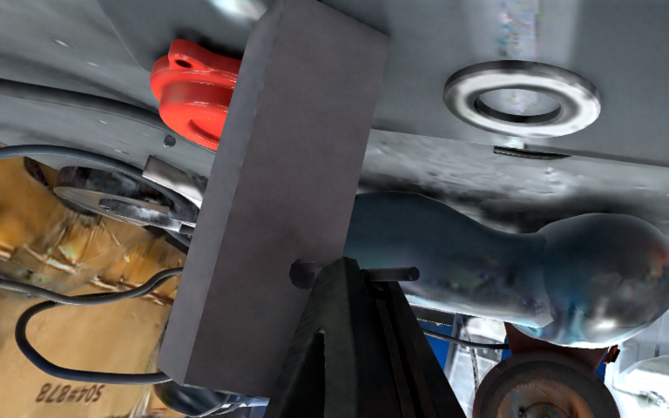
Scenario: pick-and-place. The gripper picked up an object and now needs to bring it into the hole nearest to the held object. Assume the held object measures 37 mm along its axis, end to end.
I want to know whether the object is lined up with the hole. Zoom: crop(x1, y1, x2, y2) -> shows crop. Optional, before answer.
crop(240, 210, 400, 370)
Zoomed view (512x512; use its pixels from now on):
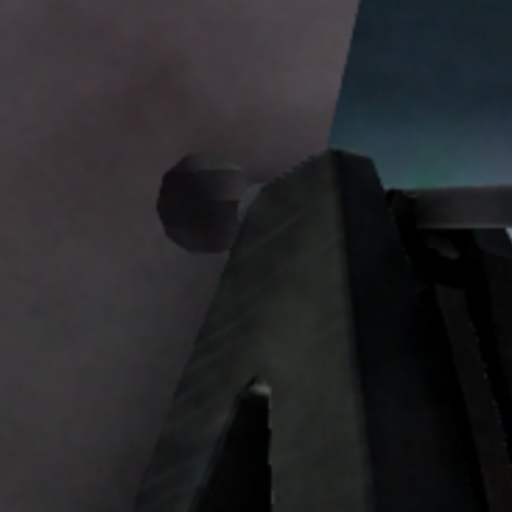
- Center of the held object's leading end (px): (261,211)
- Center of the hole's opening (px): (205,203)
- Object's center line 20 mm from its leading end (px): (402,208)
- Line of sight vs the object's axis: 26 deg
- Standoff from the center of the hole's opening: 1.1 mm
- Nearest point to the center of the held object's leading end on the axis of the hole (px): (211,203)
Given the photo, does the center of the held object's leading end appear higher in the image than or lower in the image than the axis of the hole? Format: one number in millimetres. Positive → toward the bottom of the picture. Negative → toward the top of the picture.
0.5
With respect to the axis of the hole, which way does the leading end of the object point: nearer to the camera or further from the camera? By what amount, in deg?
0 deg
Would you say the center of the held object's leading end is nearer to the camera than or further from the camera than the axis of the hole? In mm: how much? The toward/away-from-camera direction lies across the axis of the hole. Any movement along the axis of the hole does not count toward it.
Further, 3.9 mm
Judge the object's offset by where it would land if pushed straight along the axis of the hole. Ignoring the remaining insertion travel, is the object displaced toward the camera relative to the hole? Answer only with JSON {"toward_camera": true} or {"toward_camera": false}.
{"toward_camera": false}
